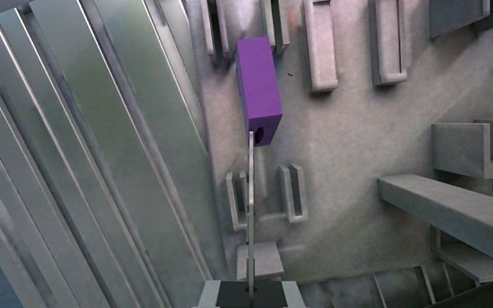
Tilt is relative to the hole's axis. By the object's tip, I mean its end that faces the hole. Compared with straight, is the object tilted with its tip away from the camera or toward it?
It's tilted with its tip away from the camera.
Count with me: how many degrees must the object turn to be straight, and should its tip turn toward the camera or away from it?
17 degrees, toward the camera.
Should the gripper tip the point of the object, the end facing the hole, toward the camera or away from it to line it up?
Toward the camera
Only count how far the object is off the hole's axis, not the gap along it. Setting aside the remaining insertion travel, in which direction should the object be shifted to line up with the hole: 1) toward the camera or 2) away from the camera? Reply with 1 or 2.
2
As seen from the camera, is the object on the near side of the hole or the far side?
near
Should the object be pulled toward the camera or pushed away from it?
pushed
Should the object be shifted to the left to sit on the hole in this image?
No
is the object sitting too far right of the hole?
no
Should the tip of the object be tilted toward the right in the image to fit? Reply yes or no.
no
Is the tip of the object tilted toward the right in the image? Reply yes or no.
yes
